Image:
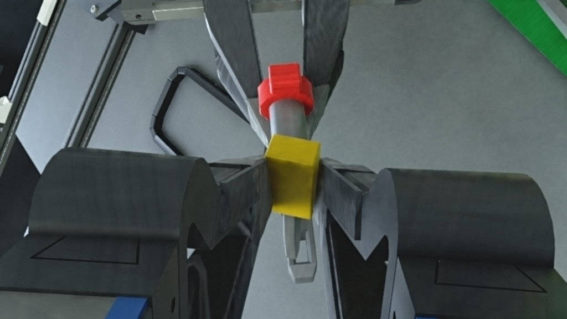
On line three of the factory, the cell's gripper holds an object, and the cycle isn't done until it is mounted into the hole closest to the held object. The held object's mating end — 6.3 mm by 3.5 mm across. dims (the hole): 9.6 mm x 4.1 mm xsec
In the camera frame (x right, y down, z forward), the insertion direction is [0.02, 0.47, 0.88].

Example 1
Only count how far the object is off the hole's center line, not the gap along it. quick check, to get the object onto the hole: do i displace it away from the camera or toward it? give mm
away from the camera, 3.6 mm

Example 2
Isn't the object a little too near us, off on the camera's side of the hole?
Yes

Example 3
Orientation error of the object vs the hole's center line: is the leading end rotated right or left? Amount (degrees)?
1° left

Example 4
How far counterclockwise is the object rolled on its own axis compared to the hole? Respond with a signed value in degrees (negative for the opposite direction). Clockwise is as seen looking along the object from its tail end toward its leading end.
-19

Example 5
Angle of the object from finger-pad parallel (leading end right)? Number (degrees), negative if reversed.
1

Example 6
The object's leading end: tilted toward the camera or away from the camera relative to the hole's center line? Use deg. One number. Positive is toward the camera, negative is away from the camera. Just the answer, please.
13

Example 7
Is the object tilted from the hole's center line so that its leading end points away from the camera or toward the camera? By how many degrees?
13° toward

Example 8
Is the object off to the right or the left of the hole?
It's off to the left.

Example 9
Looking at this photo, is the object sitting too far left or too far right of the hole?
It's sitting too far left.

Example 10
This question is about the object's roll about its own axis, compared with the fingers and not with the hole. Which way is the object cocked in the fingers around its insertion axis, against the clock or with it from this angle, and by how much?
With the clock, 11°

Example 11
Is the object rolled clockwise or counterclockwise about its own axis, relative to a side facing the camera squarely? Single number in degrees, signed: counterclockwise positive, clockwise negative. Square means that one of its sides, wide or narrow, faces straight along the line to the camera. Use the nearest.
-14
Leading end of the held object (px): (292, 253)
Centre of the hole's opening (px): (301, 246)
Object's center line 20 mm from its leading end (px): (292, 216)
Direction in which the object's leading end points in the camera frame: [0.01, 0.65, 0.76]
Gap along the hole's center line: 4.0 mm
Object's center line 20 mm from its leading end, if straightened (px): (291, 230)
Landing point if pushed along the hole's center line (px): (292, 257)
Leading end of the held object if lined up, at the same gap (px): (301, 242)
